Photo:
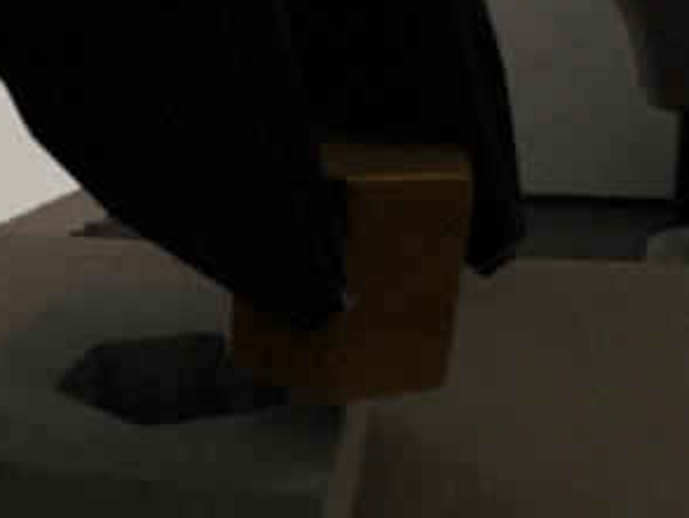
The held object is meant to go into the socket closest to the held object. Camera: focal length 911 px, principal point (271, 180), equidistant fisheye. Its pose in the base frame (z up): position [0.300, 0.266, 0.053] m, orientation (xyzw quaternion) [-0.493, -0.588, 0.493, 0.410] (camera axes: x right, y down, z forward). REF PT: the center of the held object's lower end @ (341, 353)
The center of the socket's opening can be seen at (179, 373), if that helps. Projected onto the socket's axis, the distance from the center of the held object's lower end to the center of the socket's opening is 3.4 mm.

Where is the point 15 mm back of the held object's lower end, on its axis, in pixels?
(356, 201)
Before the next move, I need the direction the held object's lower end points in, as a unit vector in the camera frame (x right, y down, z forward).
[-0.06, 0.97, 0.25]
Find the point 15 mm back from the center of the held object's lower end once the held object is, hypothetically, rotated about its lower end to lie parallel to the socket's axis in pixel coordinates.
(343, 198)
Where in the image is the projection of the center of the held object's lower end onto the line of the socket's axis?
(178, 342)
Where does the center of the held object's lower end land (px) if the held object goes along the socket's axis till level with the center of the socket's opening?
(340, 386)
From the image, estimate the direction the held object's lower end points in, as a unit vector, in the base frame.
[-0.06, -0.08, -0.99]
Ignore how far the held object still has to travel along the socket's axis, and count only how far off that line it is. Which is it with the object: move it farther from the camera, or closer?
Move it farther from the camera, 3.5 mm.
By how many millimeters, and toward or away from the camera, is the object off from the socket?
3.5 mm toward the camera.
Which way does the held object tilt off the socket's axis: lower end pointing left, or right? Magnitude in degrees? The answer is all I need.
4 deg left
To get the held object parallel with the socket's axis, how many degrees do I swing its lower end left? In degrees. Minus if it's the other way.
-4
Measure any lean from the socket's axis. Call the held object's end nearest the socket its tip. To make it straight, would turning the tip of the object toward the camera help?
Yes
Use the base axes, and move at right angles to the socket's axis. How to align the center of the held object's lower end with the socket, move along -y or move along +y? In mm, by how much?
16.1 mm -y
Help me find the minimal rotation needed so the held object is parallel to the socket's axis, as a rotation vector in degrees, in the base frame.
[5, -4, 0]
